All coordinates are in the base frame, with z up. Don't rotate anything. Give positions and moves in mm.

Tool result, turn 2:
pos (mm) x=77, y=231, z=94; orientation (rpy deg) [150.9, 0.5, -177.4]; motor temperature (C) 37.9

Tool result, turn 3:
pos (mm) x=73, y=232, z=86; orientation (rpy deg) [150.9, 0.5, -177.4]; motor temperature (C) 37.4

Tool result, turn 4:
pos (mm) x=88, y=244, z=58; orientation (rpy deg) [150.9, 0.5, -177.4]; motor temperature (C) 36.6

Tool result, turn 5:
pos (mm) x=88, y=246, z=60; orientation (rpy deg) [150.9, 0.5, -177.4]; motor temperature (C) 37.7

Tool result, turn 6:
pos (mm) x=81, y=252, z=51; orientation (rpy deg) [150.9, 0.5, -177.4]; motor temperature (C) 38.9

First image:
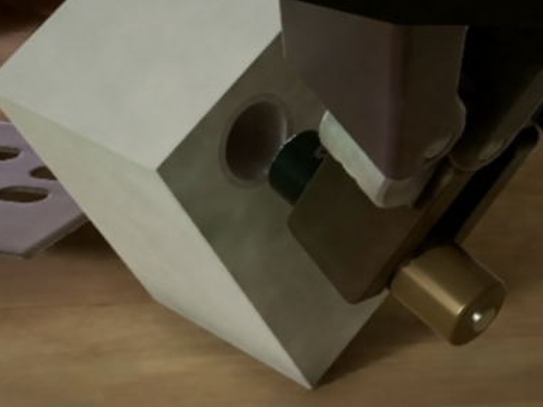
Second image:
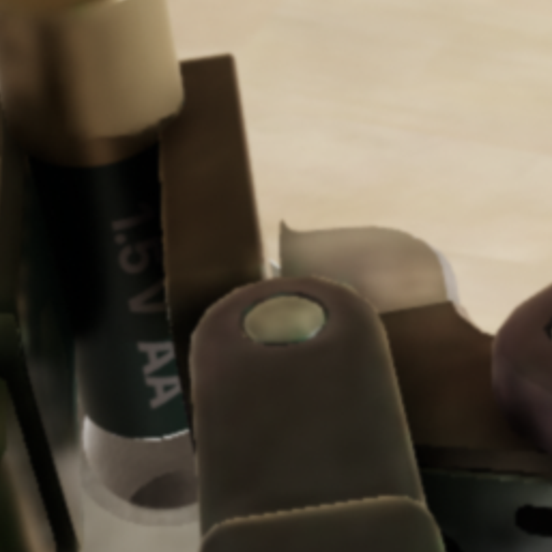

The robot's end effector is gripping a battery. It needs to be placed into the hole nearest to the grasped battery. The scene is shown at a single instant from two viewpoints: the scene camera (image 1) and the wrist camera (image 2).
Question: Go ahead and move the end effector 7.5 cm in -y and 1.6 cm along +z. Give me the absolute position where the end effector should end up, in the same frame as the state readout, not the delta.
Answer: x=81, y=177, z=67
